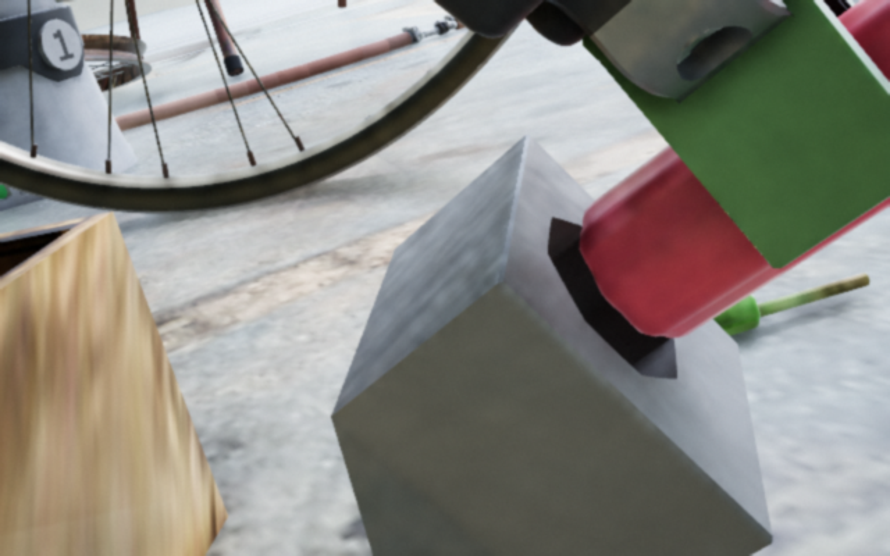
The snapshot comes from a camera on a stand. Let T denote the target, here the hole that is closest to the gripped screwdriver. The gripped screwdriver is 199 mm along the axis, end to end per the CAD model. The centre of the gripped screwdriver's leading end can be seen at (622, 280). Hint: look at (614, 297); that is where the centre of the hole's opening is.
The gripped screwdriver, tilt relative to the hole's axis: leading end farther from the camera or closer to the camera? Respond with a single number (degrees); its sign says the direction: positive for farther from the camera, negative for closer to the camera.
3

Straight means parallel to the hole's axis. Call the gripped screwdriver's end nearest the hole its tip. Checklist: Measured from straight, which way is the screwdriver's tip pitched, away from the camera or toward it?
The tip is pitched 3° away from the camera.

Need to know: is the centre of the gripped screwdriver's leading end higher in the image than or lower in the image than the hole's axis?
Higher

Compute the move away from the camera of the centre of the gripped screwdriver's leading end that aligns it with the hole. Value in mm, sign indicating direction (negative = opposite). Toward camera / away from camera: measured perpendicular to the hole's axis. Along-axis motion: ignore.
-2

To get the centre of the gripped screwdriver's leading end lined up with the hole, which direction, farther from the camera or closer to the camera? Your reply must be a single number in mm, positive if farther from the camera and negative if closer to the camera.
-2

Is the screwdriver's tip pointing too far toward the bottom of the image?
No

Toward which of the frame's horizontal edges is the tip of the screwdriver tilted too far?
Toward the top edge
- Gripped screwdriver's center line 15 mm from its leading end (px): (702, 224)
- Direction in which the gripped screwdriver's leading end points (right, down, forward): [-0.69, 0.54, 0.49]
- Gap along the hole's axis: 2 mm
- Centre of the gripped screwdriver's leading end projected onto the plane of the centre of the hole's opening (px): (612, 287)
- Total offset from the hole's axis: 2 mm
